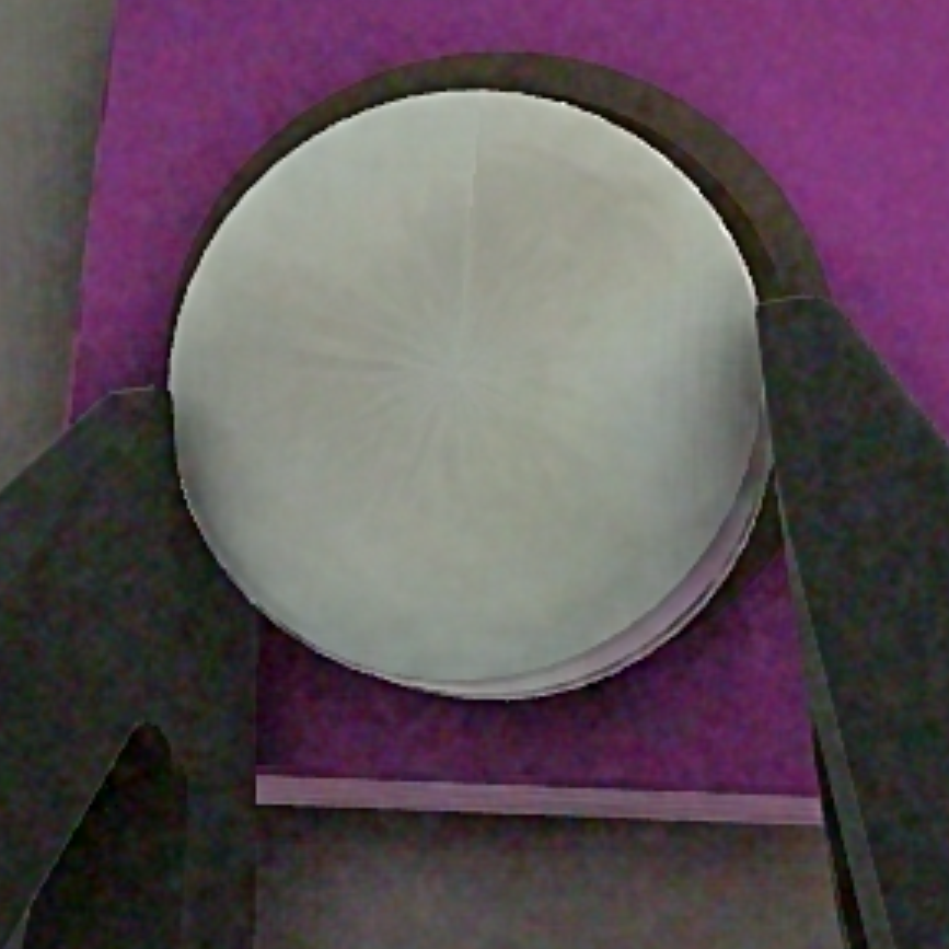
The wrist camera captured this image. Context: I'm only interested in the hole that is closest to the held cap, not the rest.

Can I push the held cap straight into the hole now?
No. Tilt the held cap's top 8° right and 8° away from the camera, pivoting on its leading end. Move the held cap 0.0051 m away from the camera. Then guide it straight in.
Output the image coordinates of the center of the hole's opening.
(501, 347)
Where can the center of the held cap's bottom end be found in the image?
(495, 422)
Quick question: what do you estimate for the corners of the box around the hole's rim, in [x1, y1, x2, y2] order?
[212, 90, 792, 635]
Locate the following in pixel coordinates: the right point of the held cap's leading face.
(773, 423)
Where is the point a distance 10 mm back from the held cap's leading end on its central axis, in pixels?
(463, 383)
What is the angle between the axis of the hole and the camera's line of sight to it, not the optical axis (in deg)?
21°
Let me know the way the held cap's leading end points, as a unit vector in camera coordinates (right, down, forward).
[0.17, 0.19, 0.97]
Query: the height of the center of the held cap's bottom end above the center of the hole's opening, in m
0.0029 m
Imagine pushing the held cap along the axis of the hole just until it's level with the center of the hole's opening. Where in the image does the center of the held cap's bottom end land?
(494, 439)
